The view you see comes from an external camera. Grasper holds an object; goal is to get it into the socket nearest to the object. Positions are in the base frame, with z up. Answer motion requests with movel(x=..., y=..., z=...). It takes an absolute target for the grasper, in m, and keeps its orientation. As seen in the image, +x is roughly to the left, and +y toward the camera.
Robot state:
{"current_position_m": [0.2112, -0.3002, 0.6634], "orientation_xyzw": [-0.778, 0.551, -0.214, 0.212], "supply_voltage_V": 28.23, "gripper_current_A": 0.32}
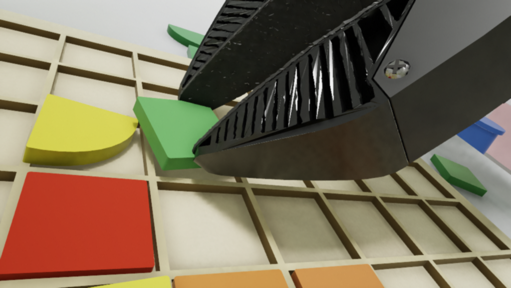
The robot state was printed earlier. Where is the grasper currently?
[0.2112, -0.3002, 0.6634]
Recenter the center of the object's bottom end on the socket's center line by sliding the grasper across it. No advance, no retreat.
movel(x=0.2071, y=-0.3012, z=0.6634)
